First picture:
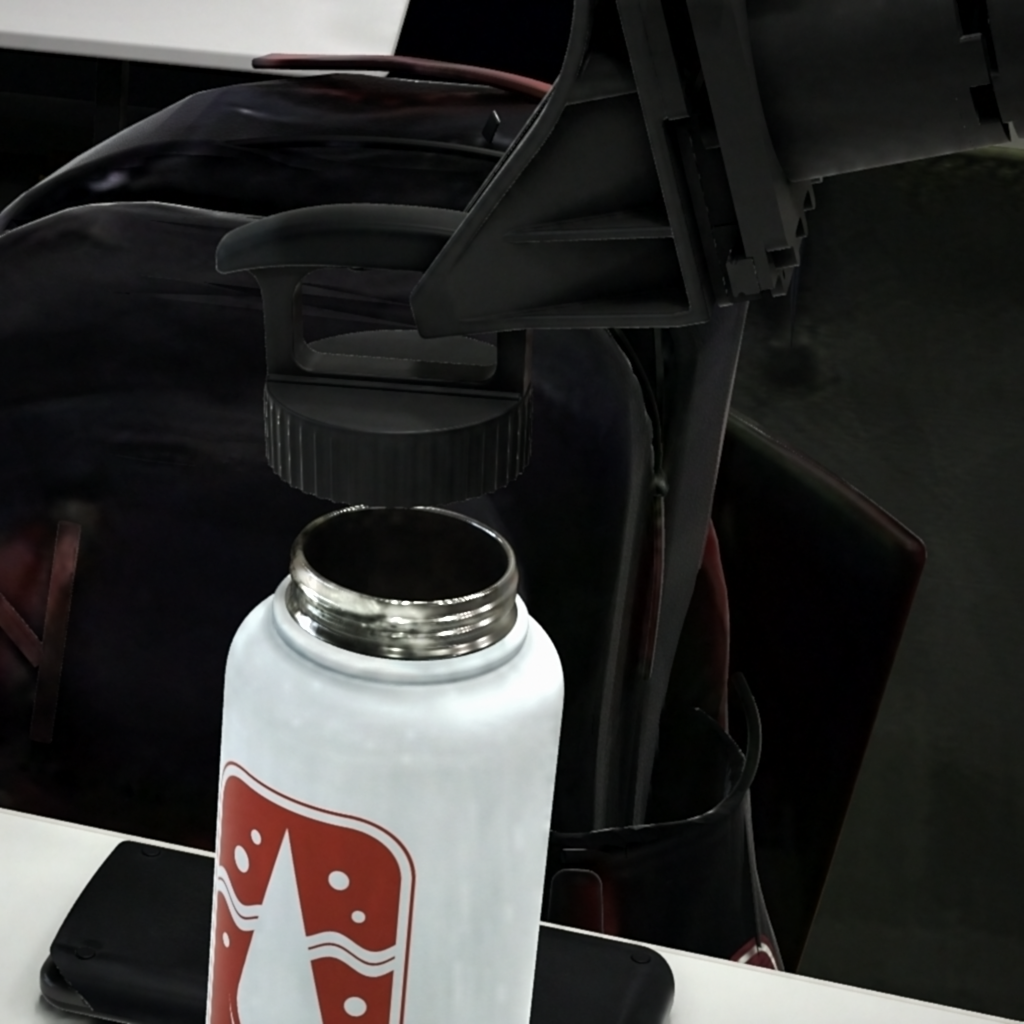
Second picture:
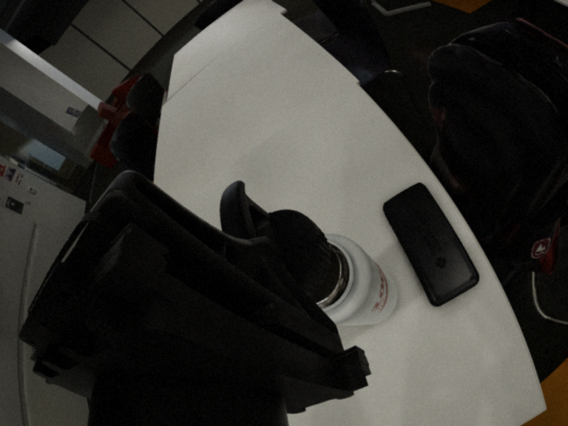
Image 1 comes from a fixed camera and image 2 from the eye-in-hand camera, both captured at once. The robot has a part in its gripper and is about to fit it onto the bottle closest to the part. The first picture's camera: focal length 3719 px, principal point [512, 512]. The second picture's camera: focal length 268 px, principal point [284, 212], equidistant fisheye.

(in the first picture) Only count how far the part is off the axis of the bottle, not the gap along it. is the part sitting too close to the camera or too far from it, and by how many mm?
too close to the camera, 1.1 mm
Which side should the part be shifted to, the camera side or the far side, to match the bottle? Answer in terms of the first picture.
The far side, 1.1 mm.
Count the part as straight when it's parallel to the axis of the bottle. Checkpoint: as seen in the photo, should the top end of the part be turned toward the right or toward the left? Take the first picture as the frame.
right
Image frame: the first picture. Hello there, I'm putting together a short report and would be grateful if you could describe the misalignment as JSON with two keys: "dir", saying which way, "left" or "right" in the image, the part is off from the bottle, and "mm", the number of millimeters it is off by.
{"dir": "left", "mm": 4.0}
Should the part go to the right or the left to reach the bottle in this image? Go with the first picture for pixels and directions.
The right
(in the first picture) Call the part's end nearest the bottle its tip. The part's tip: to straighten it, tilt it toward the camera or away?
Away, by 2°.
